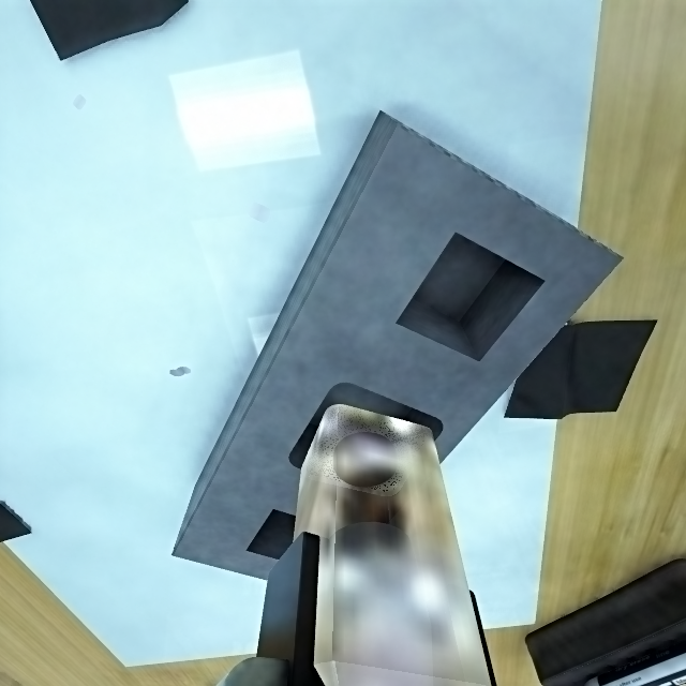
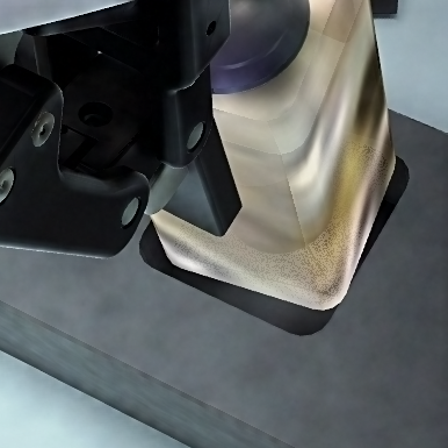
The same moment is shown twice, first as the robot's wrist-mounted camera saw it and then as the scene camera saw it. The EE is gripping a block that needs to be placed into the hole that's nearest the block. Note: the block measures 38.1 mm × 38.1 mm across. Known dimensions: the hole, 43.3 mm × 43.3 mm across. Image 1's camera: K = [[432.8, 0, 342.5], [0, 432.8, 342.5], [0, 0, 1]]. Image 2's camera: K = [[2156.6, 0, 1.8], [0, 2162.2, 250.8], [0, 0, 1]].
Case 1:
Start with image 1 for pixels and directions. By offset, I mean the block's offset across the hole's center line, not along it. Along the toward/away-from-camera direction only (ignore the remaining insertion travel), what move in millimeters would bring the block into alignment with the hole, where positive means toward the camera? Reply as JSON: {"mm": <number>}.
{"mm": 2}
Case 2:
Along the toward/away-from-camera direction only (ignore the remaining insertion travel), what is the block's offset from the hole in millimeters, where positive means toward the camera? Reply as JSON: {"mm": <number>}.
{"mm": -2}
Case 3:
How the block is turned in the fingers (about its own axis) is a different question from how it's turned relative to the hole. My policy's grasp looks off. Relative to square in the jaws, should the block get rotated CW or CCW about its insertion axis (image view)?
CW
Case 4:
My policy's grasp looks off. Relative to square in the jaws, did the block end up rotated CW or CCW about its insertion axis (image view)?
CCW
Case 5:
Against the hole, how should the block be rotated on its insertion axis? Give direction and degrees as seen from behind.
Clockwise 8°
